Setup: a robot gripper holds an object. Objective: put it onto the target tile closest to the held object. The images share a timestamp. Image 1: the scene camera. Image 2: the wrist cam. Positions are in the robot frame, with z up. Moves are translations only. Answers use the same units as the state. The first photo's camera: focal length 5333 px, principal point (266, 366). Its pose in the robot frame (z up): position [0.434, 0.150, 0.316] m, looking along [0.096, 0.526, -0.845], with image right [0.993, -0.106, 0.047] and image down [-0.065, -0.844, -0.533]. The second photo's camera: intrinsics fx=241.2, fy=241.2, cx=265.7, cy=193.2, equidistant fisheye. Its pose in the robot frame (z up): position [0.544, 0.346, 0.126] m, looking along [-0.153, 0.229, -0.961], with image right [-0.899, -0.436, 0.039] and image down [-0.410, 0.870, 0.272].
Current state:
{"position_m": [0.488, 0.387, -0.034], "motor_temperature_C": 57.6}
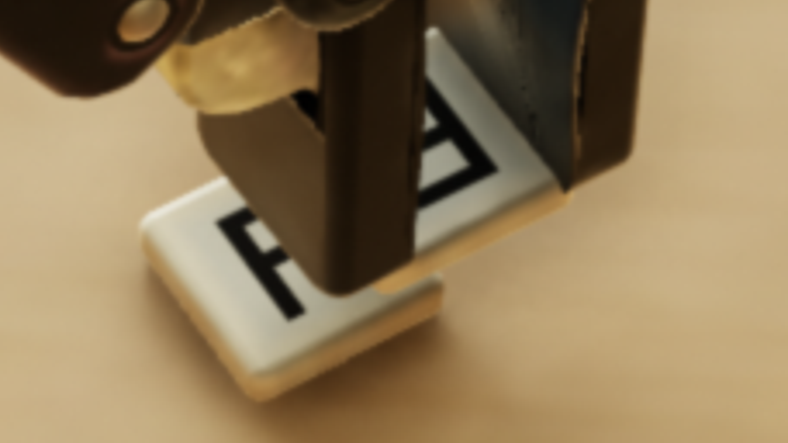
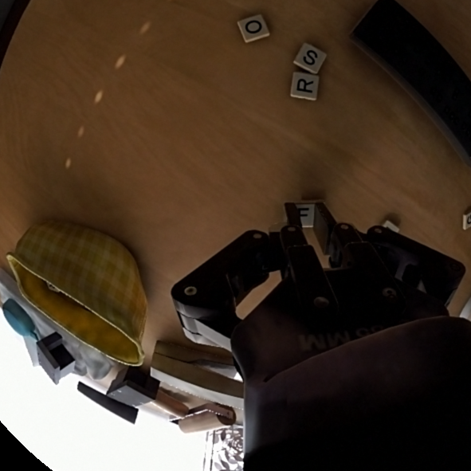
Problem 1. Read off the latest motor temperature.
57.6 C

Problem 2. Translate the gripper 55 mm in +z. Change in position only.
[0.000, 0.000, 0.055]

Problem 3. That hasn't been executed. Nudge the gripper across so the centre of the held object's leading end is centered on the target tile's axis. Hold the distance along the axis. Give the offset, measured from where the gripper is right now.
[-0.010, -0.002, 0.000]
